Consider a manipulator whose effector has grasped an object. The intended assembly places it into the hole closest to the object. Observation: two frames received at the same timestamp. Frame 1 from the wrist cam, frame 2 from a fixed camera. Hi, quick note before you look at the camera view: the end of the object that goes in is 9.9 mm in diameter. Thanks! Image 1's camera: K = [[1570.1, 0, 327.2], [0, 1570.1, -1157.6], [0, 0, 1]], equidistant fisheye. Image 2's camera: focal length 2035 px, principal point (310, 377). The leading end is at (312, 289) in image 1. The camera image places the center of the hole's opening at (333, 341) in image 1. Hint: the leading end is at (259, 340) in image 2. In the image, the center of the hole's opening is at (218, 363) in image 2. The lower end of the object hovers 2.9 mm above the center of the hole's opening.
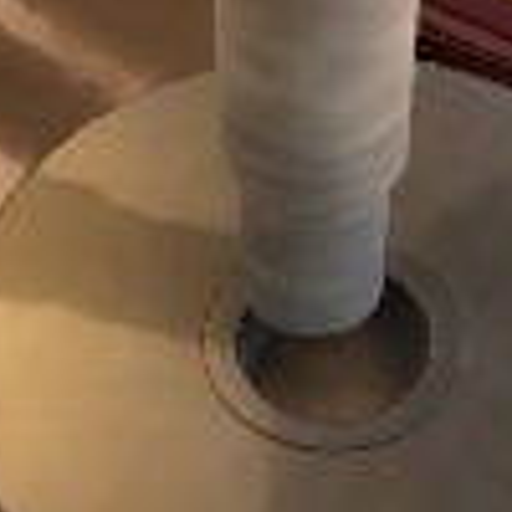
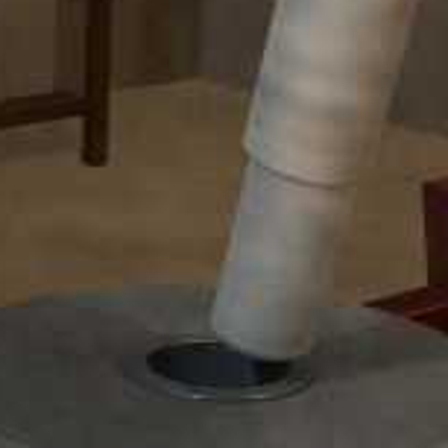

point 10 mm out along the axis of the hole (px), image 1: (335, 301)
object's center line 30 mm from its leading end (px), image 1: (316, 49)
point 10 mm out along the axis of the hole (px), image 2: (224, 263)
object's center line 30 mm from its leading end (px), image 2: (336, 41)
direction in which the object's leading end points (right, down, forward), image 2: [-0.24, 0.87, 0.44]
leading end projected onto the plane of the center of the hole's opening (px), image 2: (258, 369)
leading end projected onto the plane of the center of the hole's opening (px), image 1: (312, 301)
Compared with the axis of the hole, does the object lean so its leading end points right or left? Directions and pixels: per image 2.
left
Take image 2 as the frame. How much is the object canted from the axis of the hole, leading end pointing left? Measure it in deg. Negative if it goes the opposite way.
10
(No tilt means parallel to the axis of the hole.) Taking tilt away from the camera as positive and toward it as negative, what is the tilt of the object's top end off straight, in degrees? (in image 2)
-8°
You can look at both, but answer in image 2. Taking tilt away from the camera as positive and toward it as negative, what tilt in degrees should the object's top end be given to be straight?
+8°
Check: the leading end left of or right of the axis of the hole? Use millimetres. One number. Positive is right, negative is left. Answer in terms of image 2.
4
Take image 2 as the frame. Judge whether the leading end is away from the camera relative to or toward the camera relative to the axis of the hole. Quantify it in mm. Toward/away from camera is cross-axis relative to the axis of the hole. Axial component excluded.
toward, 1 mm
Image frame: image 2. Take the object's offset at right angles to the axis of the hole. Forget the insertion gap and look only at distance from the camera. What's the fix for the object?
Move it away from the camera.
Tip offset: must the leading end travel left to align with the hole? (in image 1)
no
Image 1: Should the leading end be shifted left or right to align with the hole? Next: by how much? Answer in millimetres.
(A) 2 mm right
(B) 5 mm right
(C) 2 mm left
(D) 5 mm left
A
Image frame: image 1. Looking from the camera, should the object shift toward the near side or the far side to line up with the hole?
Near side
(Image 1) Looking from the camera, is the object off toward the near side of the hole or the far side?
Far side
